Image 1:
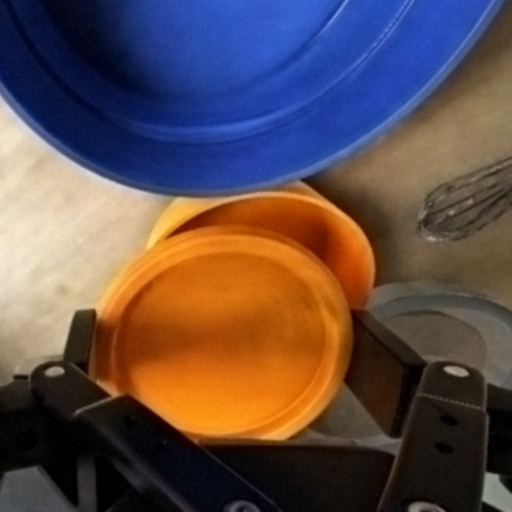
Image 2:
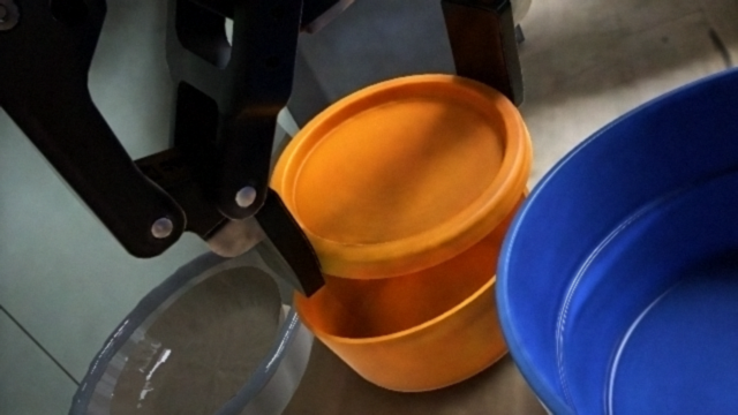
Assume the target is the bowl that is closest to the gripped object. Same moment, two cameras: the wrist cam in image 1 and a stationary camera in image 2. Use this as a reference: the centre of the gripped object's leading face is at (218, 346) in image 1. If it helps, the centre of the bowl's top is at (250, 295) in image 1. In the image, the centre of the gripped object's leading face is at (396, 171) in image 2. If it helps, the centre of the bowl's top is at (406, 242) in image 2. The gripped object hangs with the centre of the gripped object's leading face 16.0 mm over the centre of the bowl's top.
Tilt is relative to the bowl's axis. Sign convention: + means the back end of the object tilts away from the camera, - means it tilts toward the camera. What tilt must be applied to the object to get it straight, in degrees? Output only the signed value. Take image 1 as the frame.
+15

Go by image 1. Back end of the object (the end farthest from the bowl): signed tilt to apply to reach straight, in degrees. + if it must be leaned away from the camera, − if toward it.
15°

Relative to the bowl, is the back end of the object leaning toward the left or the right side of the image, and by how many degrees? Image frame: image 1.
Toward the right side, 6 degrees

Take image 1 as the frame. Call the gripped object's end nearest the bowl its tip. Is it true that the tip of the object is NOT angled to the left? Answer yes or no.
no

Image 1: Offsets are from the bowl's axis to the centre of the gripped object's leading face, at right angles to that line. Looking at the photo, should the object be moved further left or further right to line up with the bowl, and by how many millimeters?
Further right, 13.3 mm

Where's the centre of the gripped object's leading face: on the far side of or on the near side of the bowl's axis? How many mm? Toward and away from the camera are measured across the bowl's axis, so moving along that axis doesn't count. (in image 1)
4.2 mm to the far side

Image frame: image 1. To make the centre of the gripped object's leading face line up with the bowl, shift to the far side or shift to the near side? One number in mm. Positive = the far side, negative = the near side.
-4.2
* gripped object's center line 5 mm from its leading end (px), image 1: (221, 354)
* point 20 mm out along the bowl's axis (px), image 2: (377, 188)
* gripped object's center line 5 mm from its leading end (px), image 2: (392, 158)
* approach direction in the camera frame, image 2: [0.44, 0.77, 0.47]
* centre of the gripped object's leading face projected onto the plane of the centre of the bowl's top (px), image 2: (418, 212)
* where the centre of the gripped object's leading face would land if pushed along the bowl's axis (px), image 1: (212, 313)

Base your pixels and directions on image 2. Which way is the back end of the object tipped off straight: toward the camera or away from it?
The back end is tipped toward the camera.

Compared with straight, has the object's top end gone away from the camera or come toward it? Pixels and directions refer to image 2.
Toward

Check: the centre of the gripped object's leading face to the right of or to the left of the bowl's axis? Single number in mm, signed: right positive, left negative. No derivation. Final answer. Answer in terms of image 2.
7.3

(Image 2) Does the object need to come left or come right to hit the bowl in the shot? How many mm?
Left, 7.3 mm
